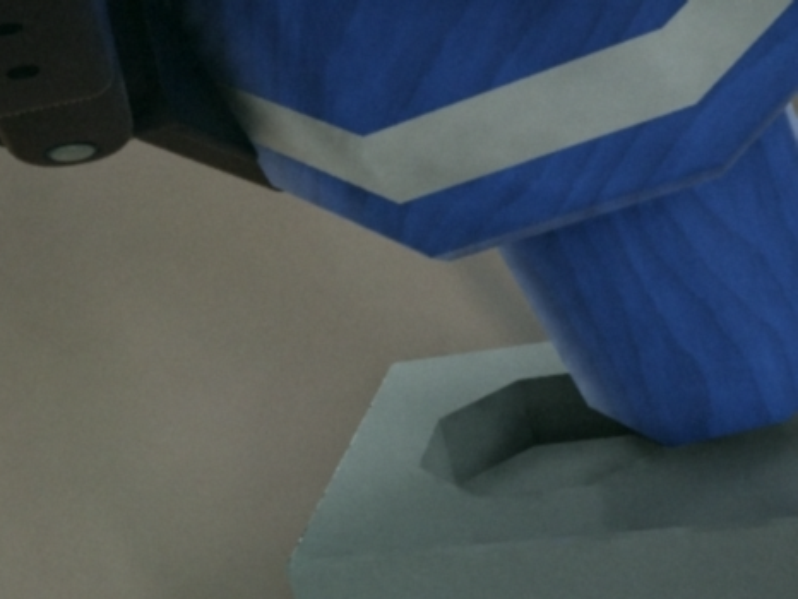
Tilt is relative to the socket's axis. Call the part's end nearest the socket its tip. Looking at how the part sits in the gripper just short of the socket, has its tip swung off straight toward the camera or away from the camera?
Its tip has swung 23° away from the camera.
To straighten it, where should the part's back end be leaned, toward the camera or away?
It should be leaned away from the camera.
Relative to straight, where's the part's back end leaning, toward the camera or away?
It's leaning toward the camera.
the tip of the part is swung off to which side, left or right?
right
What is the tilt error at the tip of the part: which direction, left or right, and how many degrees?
Right, 11°
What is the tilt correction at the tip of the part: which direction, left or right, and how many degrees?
Left, 11°
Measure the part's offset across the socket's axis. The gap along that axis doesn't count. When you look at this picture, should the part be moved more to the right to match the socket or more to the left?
left
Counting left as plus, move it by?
22.9 mm
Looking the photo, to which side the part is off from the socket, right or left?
Right
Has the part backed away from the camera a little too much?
No
